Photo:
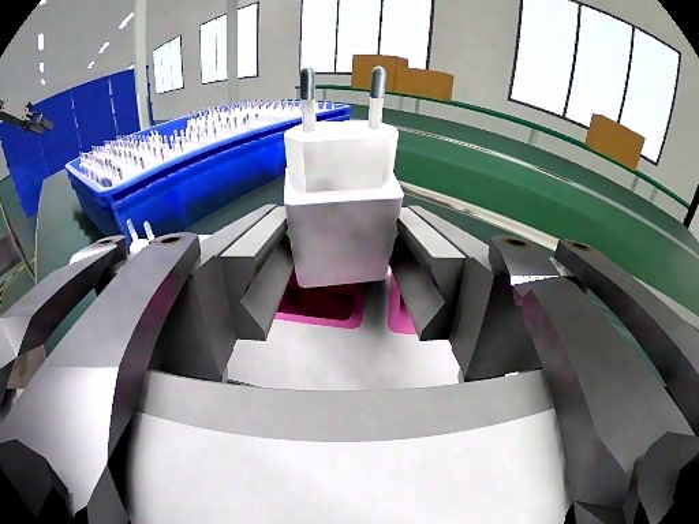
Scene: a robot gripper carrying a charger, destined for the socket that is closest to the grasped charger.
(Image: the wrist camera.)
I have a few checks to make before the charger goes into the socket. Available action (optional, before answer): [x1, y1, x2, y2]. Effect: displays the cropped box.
[140, 0, 520, 380]
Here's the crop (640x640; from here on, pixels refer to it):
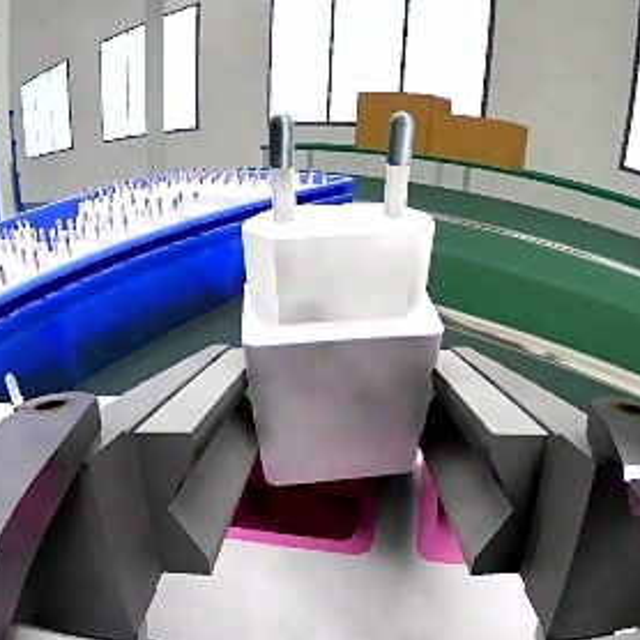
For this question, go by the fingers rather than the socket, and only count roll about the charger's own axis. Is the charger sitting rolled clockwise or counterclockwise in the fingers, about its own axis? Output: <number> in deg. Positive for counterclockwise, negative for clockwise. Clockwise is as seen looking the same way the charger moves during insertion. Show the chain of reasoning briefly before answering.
Across its leading end, its midline runs from [264, 449] to [406, 435]
Square in the fingers, that would run from [264, 441] to [408, 443]
So it's rolled about 8° counterclockwise
Answer: +8
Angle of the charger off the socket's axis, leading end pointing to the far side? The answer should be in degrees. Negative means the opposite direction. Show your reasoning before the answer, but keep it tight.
Leading end at [336, 442]
50 mm back along its center line: [339, 267]
If it were straight, that would be at [316, 289]
The difference has a component of 19.6 px to the far side
At about 3.33 px/mm, that's 19.6 / 3.33 = 5.9 mm
Its back end leans asin(5.9 / 50) = 7° that way, so its leading end points to the near side
Answer: -7
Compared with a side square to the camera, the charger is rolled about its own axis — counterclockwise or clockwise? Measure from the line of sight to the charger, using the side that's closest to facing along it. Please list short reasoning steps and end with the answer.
Across its leading end, its midline runs from [264, 449] to [406, 435]
Square to the camera, that would run from [264, 441] to [408, 443]
So it's rolled about 8° counterclockwise
Answer: counterclockwise
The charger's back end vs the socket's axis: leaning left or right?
right
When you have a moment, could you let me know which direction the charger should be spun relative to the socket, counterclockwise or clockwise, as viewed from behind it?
Clockwise
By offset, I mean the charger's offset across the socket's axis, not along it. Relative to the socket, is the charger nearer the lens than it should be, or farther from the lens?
Farther
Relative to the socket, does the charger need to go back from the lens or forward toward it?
Forward toward the lens, 3.0 mm.
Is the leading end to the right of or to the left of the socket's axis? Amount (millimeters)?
16.1 mm right
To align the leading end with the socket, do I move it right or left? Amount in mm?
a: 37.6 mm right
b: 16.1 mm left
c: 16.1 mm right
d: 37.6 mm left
b
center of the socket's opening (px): [283, 481]
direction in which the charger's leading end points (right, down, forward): [-0.03, 0.65, 0.76]
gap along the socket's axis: 7.9 mm
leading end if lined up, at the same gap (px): [277, 466]
